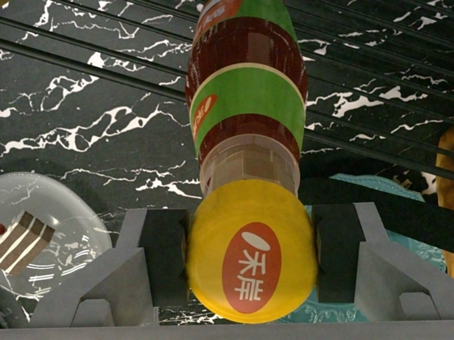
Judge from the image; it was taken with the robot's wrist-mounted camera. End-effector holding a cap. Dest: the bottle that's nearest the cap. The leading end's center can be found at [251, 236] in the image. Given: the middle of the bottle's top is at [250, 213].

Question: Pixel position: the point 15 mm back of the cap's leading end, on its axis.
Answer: [251, 264]
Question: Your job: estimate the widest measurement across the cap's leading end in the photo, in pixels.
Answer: 123 px
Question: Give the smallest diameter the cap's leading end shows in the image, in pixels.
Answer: 111 px
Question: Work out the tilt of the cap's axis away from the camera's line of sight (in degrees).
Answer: 25 degrees
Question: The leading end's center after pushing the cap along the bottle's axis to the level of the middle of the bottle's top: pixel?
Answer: [250, 207]
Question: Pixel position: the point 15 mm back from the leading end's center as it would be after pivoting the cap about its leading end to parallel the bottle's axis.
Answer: [252, 276]
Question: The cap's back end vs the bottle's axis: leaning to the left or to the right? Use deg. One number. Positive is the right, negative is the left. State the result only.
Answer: 0
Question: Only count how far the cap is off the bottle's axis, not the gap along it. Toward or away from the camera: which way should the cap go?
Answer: Away from the camera
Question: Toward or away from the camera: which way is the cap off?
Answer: Toward the camera
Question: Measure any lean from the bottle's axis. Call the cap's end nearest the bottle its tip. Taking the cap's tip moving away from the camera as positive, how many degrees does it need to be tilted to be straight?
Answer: -12°
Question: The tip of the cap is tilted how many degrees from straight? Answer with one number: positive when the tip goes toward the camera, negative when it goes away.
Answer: -12°
